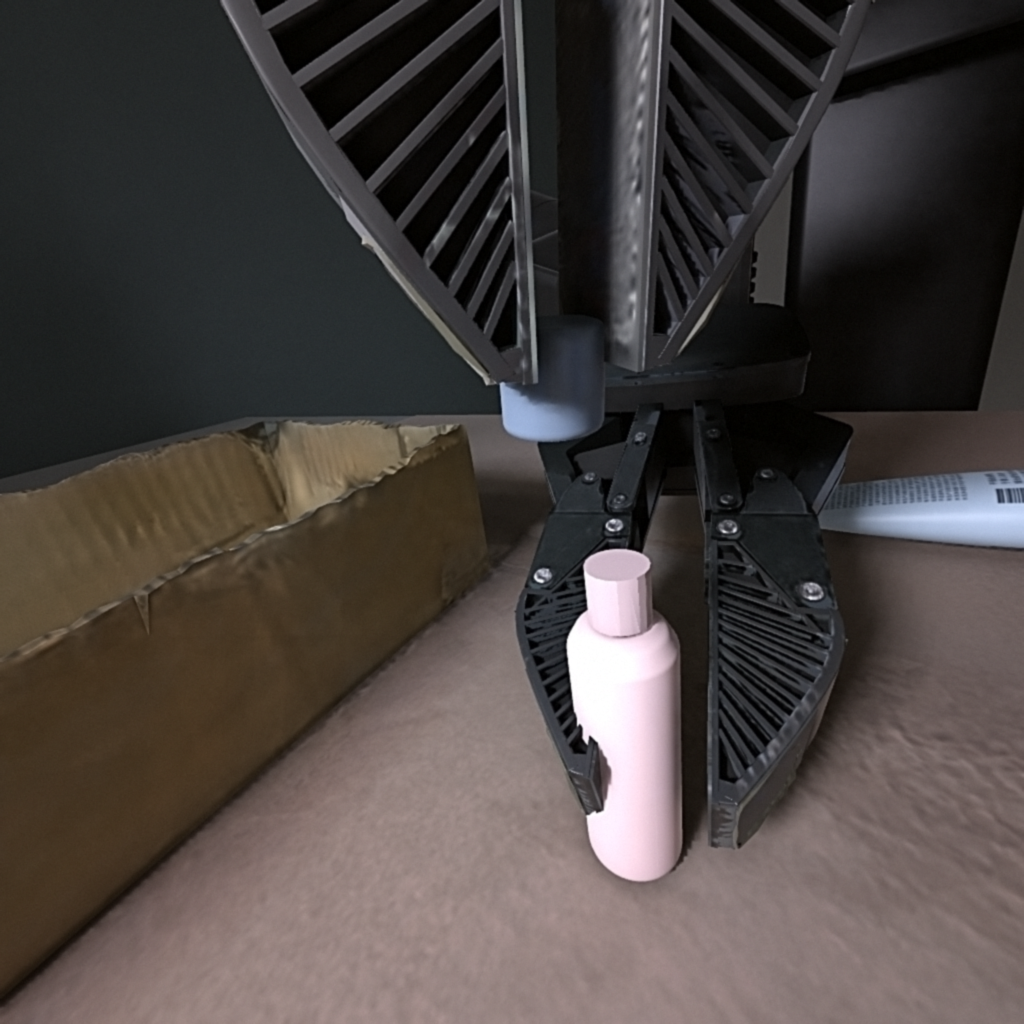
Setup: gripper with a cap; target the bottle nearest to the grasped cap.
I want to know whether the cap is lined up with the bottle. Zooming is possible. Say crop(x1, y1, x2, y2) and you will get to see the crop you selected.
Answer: crop(370, 250, 860, 740)
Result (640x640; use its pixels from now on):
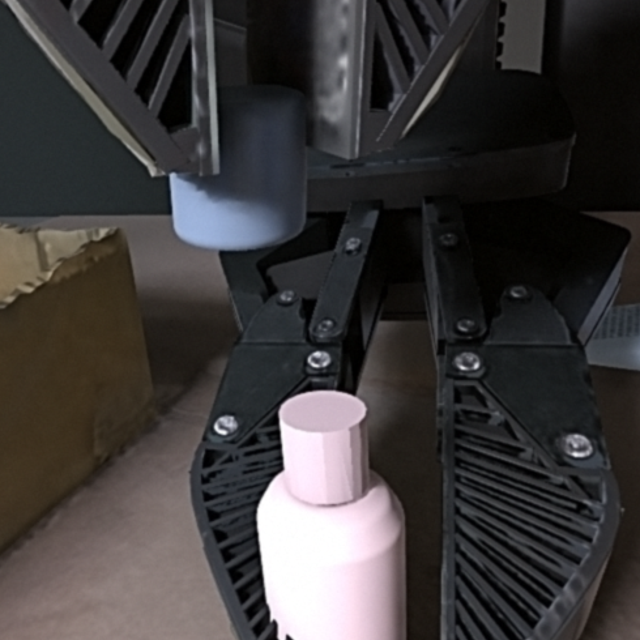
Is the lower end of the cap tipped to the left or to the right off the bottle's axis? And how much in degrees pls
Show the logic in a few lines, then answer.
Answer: Lower end at (239,230)
10 mm back along its center line: (236,142)
If it were straight, that would be at (230,141)
The difference has a component of 6.8 px to the right
At about 9.12 px/mm, that's 6.8 / 9.12 = 0.7 mm
Its back end leans asin(0.7 / 10) = 4° that way, so its lower end points to the left
=> 4 deg left
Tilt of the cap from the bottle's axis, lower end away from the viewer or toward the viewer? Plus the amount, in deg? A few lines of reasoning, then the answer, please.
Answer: Lower end at (239,230)
10 mm back along its center line: (236,142)
If it were straight, that would be at (230,141)
The difference has a component of 1.1 px toward the viewer
At about 1.0 px/mm, that's 1.1 / 1.0 = 1.1 mm
Its back end leans asin(1.1 / 10) = 6° that way, so its lower end points away from the viewer
=> 6 deg away
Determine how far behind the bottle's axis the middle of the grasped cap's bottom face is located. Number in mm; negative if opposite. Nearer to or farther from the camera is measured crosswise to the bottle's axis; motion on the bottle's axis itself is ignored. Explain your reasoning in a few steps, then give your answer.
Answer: Lower end at (239,230), bottle at (322,410)
Gap along the axis ≈ 26.2 mm
Pushed straight on, it lands at (260,424)
Its miss has a component of 10.7 px toward the viewer
Scale that way ≈ 3.75 px/mm
Offset = 10.7 / 3.75 = 2.9 mm
=> -2.9
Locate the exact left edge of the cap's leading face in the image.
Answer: (175,232)
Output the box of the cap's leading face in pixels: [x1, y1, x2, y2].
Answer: [174, 210, 305, 253]
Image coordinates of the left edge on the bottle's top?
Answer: (278,413)
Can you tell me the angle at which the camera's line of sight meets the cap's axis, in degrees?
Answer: 71
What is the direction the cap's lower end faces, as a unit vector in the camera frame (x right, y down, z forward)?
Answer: [0.07, 0.87, 0.48]
